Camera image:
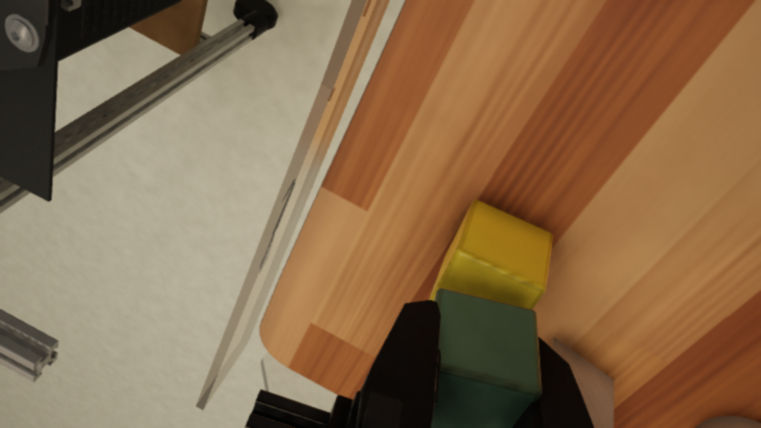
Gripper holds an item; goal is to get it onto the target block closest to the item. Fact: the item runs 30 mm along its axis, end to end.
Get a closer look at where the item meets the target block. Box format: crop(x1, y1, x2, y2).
crop(360, 178, 610, 428)
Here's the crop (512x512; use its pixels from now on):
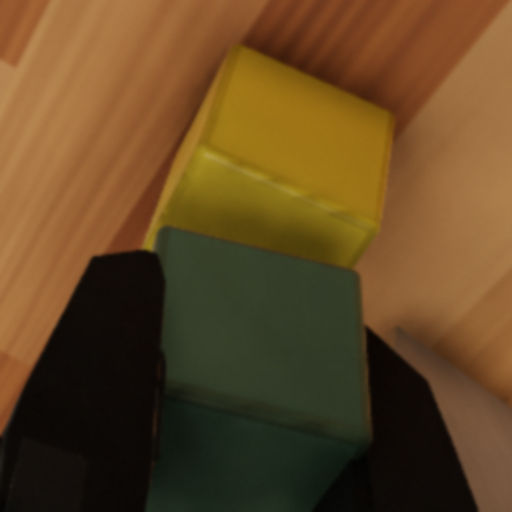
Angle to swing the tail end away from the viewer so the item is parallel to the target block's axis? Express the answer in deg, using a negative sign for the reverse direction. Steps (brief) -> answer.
If it were straight, the item would be seen about 45° from end-on
It's seen about 45° from end-on
Its tail end leans 45 - 45 = 0°
=> 0
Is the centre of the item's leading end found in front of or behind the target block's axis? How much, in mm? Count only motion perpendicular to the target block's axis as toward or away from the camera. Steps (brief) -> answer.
Leading end at (235, 314), target block at (251, 251)
Gap along the axis ≈ 13.6 mm
Pushed straight on, it lands at (252, 250)
Its miss has a component of 1.3 px toward the viewer
Scale that way ≈ 4.98 px/mm
Offset = 1.3 / 4.98 = 0.3 mm
=> 0.3 mm in front
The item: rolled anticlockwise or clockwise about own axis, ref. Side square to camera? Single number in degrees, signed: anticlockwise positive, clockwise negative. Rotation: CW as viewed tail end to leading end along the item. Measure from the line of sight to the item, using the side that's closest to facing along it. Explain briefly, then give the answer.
Across its leading end, its midline runs from (138, 290) to (333, 337)
Square to the camera, that would run from (136, 305) to (337, 323)
So it's rolled about 12° clockwise
=> -12
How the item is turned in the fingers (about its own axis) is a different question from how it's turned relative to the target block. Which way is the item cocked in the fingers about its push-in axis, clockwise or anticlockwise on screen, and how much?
anticlockwise, 8°
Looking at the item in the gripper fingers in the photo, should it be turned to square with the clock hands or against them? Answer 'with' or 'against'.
with
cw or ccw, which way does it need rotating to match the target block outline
cw
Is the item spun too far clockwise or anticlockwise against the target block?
anticlockwise
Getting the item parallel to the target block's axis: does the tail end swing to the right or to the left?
left
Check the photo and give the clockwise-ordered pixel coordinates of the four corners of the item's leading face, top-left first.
(159, 217), (364, 266), (305, 402), (118, 357)
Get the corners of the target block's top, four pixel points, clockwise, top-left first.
(197, 145), (383, 230), (300, 349), (131, 271)
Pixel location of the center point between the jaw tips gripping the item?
(231, 350)
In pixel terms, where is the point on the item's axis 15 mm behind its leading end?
(230, 396)
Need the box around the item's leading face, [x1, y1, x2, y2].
[118, 217, 364, 402]
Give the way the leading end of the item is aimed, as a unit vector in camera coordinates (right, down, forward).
[0.17, -0.56, 0.81]
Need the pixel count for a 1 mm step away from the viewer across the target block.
5.0
